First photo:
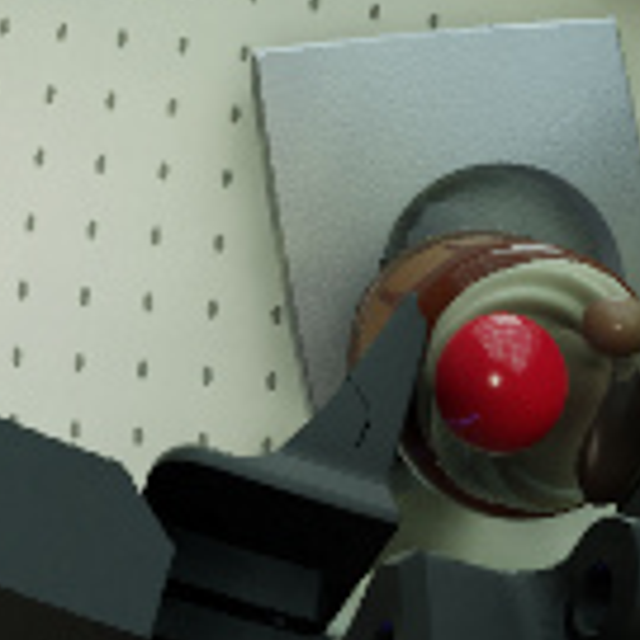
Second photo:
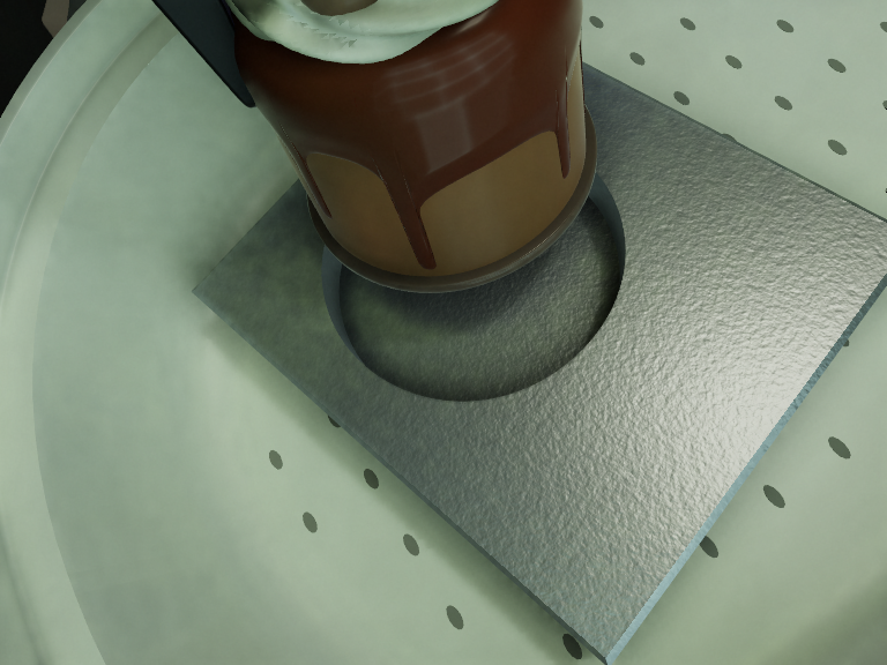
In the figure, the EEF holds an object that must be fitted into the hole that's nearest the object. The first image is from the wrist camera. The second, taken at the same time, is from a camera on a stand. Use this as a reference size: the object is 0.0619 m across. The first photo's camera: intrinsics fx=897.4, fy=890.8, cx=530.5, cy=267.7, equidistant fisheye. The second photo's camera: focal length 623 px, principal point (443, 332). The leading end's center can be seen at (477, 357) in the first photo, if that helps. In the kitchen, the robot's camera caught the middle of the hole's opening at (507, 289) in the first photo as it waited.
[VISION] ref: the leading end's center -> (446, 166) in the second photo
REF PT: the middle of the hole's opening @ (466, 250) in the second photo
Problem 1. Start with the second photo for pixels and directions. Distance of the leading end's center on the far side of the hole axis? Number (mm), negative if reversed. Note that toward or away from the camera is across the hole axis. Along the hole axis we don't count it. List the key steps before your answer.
The second photo: leading end at (446, 166), hole at (466, 250)
The first photo: leading end at (477, 357), hole at (507, 289)
Let g be the gap along the axis, d the offset away from the second photo's camera, and s the offset to the right in the second photo
s ≈ 0.9 mm
In the second photo it looks 18.3 mm out along the axis: 0.47 g + 0.88 d - 0.01 s = 18.3
In the first photo it looks -9.4 mm out along the axis: 0.31 g - 0.53 d - 0.79 s = -9.4
Solving: g = 3.9 mm, d = 18.7 mm
Answer: 18.7
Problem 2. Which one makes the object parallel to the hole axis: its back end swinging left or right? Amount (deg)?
0 deg
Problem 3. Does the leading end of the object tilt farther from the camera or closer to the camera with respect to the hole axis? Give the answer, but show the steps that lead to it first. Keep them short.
Leading end at (446, 166)
30 mm back along its center line: (413, 52)
If it were straight, that would be at (418, 64)
The difference has a component of 12.9 px farther from the camera
At about 4.58 px/mm, that's 12.9 / 4.58 = 2.8 mm
Its back end leans asin(2.8 / 30) = 5° that way, so its leading end points closer to the camera
Answer: Closer
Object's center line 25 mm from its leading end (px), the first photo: (506, 371)
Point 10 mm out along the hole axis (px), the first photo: (520, 287)
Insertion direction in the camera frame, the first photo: [-0.33, 0.07, 0.94]
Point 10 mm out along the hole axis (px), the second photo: (459, 227)
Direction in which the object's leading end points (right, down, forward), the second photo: [0.19, 0.41, 0.89]
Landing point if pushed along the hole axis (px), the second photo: (449, 176)
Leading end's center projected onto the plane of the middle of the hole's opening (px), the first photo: (473, 357)
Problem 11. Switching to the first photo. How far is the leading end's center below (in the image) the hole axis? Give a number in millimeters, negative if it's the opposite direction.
16.3
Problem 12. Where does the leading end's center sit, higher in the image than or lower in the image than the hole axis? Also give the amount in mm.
16.3 mm lower
